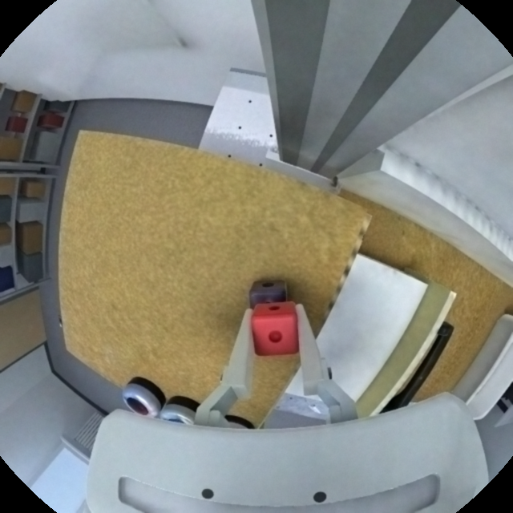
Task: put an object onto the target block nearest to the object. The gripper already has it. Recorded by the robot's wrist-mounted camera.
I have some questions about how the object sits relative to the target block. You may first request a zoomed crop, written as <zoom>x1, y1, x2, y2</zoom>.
<zoom>230, 280, 330, 380</zoom>
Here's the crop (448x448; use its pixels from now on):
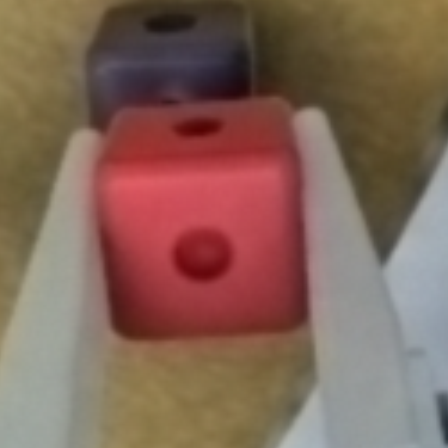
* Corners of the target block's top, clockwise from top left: (82, 56), (246, 50), (252, 196), (97, 199)
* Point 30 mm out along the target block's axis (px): (156, 199)
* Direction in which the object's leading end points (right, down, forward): [0.11, -0.08, 0.99]
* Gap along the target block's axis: 16 mm
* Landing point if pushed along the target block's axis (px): (211, 145)
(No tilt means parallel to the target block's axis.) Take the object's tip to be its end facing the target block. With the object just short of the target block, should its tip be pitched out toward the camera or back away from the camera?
Out toward the camera
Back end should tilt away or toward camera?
away
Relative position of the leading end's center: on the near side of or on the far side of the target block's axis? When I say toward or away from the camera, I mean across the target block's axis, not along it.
Far side
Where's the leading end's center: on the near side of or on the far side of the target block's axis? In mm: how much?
Far side, 3 mm
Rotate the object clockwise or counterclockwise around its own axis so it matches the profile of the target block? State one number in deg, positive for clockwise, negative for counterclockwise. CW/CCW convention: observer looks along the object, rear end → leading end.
2
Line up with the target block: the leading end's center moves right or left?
Left
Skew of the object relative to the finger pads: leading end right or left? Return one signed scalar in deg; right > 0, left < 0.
0
